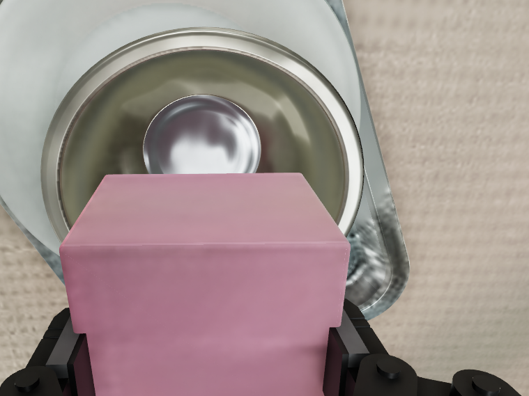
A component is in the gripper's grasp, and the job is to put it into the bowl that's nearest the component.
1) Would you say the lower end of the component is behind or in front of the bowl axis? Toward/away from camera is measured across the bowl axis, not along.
Behind

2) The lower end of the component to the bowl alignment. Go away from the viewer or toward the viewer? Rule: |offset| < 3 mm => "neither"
Toward

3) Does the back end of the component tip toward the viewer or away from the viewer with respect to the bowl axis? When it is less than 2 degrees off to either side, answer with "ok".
Toward

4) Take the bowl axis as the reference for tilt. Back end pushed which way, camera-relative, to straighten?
Away from the camera.

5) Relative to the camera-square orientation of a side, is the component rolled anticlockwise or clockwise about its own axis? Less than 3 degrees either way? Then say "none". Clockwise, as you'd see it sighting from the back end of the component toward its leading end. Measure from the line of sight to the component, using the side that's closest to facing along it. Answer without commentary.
none
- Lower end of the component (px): (206, 257)
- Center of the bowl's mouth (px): (203, 199)
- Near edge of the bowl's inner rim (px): (198, 47)
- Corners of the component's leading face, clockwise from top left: (104, 173), (302, 167), (292, 328), (124, 333)
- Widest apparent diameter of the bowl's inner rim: 294 px
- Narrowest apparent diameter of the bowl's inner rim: 262 px
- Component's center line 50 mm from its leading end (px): (208, 343)
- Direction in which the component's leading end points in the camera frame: [-0.02, -0.38, 0.92]
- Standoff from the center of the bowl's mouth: 23.0 mm
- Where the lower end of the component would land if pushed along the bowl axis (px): (205, 226)
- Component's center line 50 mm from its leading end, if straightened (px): (210, 357)
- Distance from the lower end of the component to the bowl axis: 13.5 mm
